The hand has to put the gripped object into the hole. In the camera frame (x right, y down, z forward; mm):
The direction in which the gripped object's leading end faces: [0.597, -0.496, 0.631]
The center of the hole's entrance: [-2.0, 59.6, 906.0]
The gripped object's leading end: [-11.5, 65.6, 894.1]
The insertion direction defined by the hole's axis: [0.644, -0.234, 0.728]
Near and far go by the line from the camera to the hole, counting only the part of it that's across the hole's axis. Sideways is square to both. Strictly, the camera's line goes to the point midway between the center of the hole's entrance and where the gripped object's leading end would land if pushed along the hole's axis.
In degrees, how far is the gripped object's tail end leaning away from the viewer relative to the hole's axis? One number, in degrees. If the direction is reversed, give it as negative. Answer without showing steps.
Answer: 7
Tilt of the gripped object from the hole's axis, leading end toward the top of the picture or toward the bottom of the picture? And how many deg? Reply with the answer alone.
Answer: Up, 15°
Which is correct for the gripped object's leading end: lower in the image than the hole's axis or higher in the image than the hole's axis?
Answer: Lower
